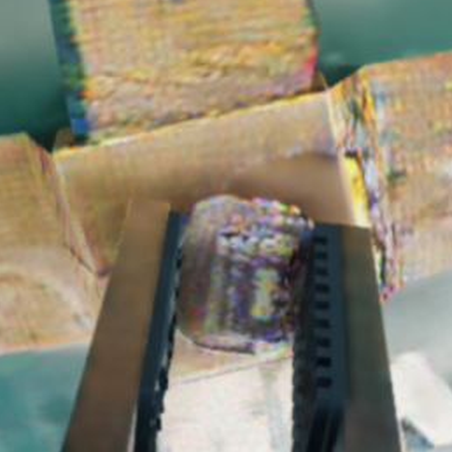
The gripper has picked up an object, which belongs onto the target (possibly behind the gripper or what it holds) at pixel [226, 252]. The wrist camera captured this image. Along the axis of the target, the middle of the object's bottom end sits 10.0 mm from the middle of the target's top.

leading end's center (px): (243, 277)
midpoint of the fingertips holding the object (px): (244, 275)
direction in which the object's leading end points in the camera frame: [-0.06, -0.53, 0.84]
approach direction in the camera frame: [-0.14, -0.49, 0.86]
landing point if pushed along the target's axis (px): (240, 250)
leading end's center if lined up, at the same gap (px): (229, 280)
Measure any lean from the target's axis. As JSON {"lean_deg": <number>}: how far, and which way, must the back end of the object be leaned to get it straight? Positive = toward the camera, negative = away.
{"lean_deg": 2}
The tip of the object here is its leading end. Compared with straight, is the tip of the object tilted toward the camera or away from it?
The tip is tilted 2° toward the camera.
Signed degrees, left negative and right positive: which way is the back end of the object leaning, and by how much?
-5°
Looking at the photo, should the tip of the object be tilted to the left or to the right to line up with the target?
To the left.
